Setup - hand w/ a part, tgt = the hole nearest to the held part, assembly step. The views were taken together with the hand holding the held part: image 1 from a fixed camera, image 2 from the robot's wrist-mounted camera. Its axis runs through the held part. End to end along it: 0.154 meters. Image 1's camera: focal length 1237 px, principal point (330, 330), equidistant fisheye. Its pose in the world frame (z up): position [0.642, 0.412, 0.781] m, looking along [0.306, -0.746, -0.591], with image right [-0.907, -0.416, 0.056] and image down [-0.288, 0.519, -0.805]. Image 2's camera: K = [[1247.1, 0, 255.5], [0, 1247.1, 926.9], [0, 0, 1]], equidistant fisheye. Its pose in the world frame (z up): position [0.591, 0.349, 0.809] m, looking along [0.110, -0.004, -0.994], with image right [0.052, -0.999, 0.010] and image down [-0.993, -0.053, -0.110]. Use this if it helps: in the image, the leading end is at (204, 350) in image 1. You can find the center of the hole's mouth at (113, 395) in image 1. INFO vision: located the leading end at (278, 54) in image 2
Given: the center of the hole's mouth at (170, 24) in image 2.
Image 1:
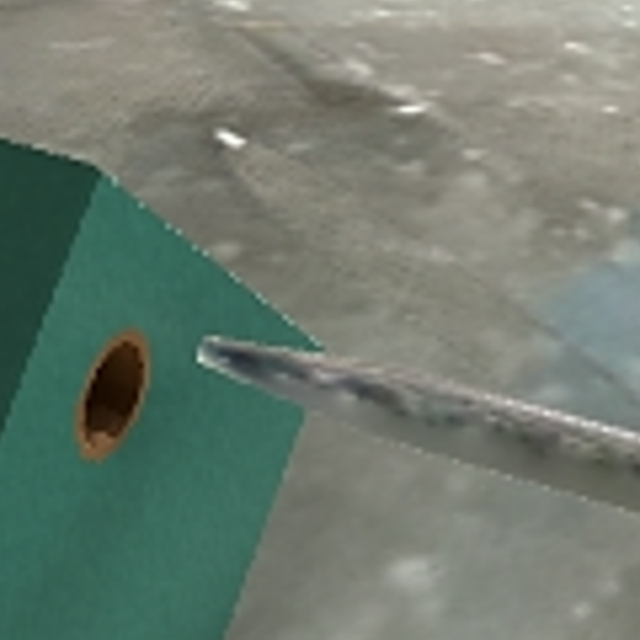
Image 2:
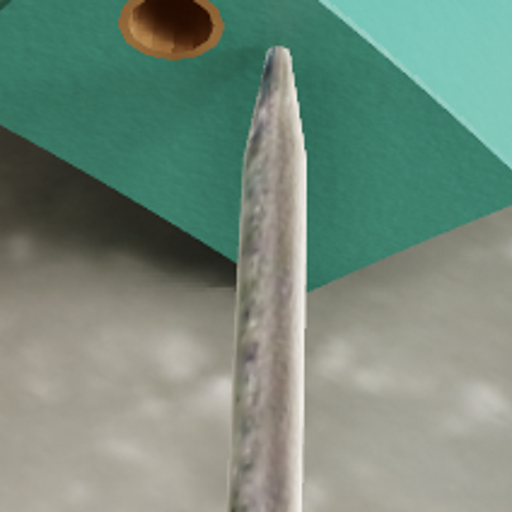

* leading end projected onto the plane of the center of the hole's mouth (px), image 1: (186, 344)

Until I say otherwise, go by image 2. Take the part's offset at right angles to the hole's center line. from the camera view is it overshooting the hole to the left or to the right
to the right

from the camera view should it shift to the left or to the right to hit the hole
to the left
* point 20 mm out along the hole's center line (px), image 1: (393, 495)
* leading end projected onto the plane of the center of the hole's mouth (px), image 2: (279, 43)

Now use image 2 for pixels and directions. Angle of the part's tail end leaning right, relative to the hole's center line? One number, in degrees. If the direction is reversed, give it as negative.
1
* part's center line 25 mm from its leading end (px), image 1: (540, 445)

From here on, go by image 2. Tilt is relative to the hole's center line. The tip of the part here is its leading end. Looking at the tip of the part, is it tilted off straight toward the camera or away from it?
Away

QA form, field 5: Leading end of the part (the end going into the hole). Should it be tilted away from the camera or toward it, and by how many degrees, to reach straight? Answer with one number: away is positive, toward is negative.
-2°
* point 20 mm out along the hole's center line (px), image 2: (149, 184)

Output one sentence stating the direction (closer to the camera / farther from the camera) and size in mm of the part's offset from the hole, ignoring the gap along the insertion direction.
The part is 1.3 mm farther from the camera.
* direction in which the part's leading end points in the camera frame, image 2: [0.03, -0.99, 0.14]
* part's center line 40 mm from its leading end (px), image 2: (267, 415)
